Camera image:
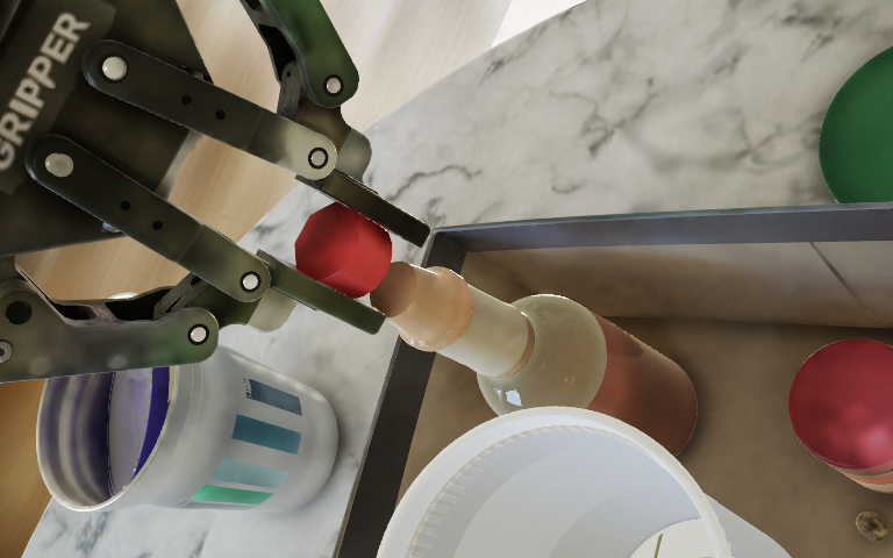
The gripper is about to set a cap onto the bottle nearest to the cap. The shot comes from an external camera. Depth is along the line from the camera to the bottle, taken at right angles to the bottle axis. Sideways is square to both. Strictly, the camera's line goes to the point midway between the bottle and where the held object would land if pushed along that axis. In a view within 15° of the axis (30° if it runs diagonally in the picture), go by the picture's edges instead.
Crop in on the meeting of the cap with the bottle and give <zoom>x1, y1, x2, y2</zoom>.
<zoom>300, 190, 450, 340</zoom>
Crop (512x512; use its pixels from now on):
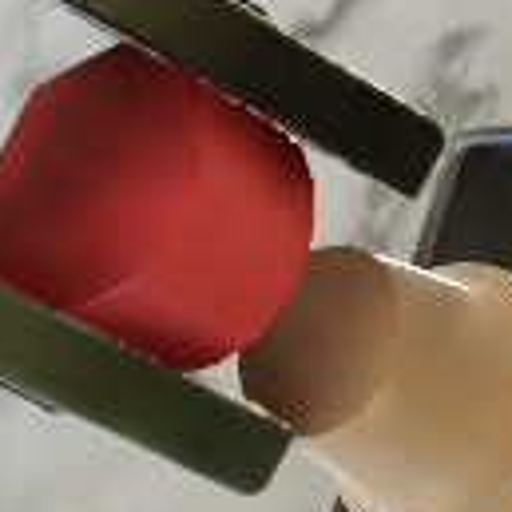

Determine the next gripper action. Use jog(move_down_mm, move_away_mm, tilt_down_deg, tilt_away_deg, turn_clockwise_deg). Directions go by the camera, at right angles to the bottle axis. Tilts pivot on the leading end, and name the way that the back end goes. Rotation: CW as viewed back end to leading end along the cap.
jog(3.2, -5.1, 1, -1, 0)

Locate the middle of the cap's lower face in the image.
(204, 241)

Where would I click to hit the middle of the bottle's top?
(317, 340)

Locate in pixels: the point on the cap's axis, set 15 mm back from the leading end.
(86, 179)

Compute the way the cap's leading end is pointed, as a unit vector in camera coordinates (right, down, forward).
[0.58, 0.32, 0.75]

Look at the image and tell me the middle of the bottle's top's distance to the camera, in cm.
30.6 cm

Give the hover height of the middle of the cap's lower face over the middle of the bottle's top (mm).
12.5 mm

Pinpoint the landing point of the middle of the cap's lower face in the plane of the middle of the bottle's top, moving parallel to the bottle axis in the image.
(295, 288)

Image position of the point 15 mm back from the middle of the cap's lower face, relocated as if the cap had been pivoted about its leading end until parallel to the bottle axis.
(87, 182)
